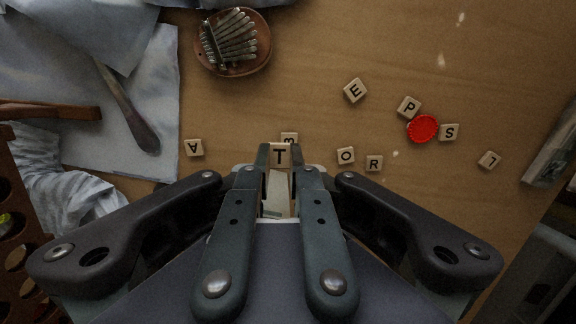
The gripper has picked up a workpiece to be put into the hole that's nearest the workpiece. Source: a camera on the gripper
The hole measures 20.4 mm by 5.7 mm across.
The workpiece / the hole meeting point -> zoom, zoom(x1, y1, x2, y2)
zoom(210, 100, 340, 230)
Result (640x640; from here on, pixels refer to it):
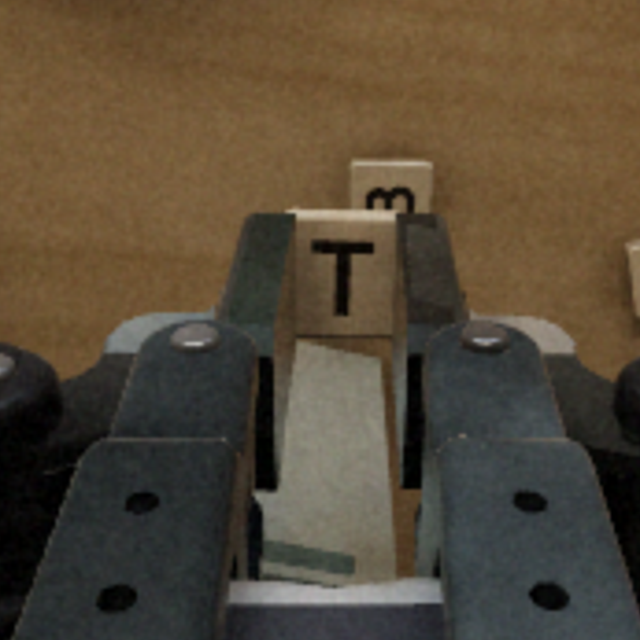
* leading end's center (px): (343, 336)
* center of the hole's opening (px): (289, 554)
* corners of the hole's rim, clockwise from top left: (227, 532), (353, 555), (354, 577), (222, 553)
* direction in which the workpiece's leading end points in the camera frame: [-0.03, 0.96, 0.27]

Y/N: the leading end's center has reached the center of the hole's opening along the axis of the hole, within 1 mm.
no
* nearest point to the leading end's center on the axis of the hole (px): (339, 351)
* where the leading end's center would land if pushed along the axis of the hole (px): (295, 532)

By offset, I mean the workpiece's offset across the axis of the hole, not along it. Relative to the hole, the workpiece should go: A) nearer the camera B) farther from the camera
A

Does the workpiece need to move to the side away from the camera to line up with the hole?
No

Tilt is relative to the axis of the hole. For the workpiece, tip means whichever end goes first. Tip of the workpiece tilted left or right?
Right

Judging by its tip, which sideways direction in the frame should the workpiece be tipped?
Left

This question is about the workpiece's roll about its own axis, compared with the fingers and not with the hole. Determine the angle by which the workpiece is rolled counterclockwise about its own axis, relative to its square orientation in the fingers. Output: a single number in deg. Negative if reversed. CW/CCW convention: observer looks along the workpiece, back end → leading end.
0

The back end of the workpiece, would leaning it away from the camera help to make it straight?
No

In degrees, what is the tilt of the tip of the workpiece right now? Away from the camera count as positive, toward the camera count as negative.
-3°

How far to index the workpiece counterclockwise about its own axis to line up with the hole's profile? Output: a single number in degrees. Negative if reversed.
+1
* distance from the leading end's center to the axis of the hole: 6.3 mm
